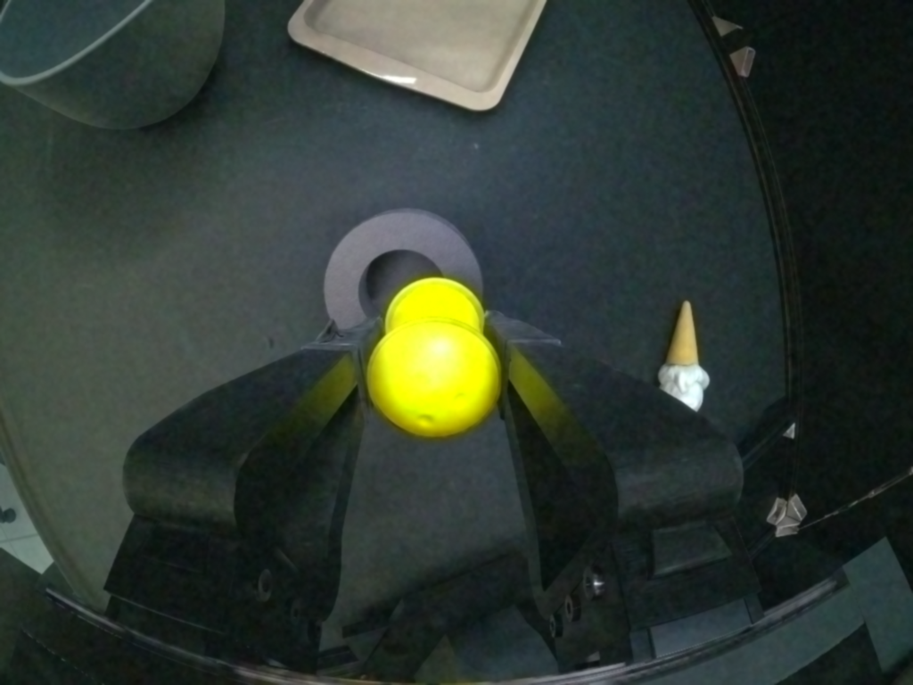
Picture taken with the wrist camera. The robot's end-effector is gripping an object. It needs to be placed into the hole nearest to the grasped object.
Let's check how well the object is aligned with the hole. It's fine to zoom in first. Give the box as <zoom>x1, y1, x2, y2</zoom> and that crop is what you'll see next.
<zoom>300, 130, 600, 430</zoom>
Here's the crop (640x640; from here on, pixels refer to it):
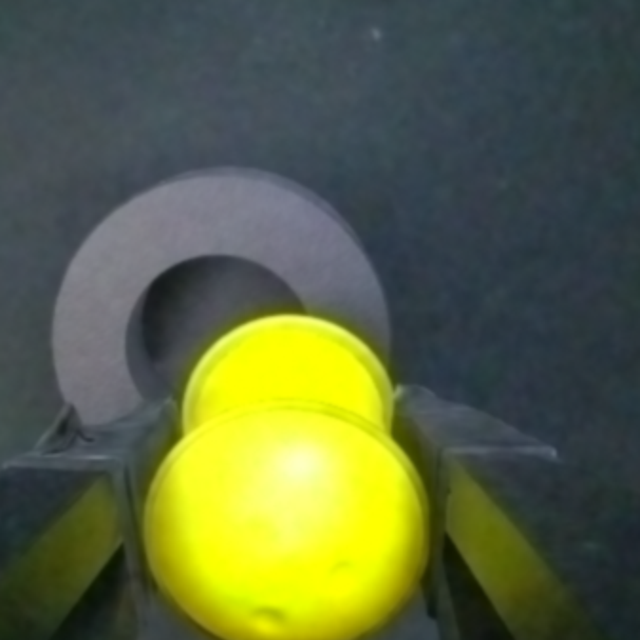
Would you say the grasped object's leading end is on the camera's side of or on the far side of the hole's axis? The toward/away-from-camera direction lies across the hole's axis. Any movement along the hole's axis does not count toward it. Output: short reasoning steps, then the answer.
Leading end at (289, 419), hole at (218, 349)
Gap along the axis ≈ 29.6 mm
Pushed straight in, it lands at (289, 366)
Its miss has a component of 6.7 px away from the camera
Scale that way ≈ 5.03 px/mm
Offset = 6.7 / 5.03 = 1.3 mm
=> far side
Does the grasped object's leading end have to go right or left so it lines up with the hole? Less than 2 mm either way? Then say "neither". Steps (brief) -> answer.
Leading end at (289, 419), hole at (218, 349)
Gap along the axis ≈ 29.6 mm
Pushed straight in, it lands at (289, 366)
Its miss has a component of 73.4 px right
Scale that way ≈ 5.21 px/mm
Offset = 73.4 / 5.21 = 14.1 mm
=> left
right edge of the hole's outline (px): (312, 363)
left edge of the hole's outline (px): (125, 335)
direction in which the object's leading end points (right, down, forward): [-0.04, -0.37, 0.93]
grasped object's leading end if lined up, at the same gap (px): (203, 398)
